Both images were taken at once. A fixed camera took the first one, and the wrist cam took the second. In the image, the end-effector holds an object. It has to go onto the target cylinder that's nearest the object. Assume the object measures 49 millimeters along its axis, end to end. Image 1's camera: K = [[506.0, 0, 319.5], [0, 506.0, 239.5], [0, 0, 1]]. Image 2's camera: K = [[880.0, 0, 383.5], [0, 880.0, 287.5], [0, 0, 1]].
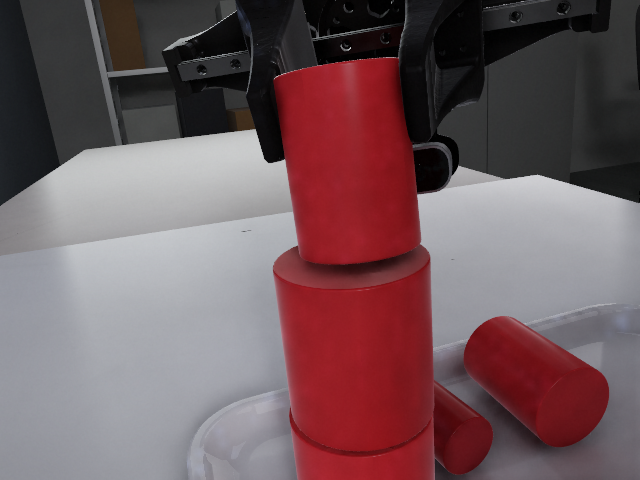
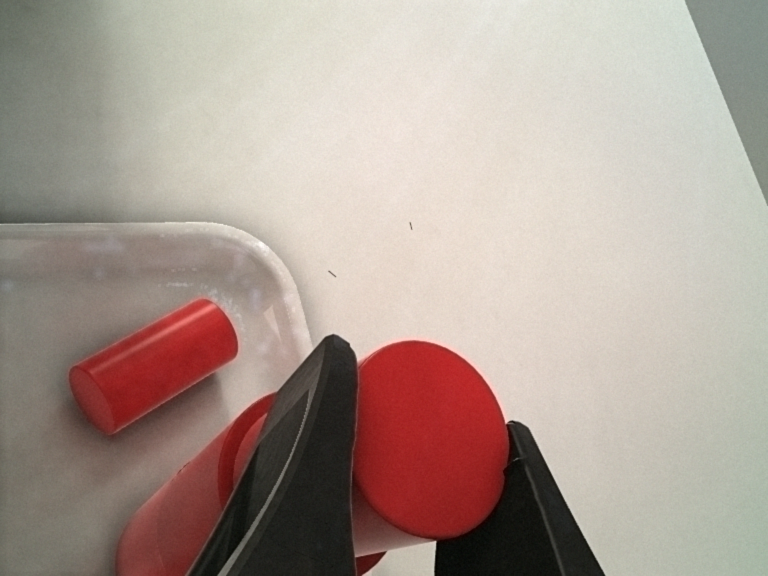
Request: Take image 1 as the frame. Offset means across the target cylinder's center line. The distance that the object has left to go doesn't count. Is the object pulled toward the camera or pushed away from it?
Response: pushed
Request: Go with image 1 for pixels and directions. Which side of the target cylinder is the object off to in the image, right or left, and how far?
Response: Right, 2.9 mm
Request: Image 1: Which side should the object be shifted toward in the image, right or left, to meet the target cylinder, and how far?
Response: Left, 2.9 mm
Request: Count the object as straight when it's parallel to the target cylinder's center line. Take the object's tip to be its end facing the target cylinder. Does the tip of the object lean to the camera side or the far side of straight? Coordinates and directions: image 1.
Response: It leans to the camera side, by 5°.
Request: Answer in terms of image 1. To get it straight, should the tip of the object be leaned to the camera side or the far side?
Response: Lean it 5° to the far side.
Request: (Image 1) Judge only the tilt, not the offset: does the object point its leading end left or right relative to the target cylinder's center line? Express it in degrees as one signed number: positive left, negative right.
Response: -3
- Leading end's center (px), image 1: [359, 247]
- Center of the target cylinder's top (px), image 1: [350, 257]
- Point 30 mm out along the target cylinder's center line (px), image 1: [342, 153]
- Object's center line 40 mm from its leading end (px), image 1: [342, 104]
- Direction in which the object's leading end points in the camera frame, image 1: [0.14, 0.97, 0.22]
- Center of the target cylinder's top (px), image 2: [315, 482]
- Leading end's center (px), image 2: [308, 481]
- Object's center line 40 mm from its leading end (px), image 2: [403, 445]
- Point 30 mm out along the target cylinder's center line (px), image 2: [378, 441]
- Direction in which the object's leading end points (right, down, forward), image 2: [-0.50, 0.34, 0.79]
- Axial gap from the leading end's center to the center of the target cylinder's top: 2.5 mm
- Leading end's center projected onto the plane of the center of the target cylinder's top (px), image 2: [303, 484]
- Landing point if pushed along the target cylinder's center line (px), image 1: [360, 255]
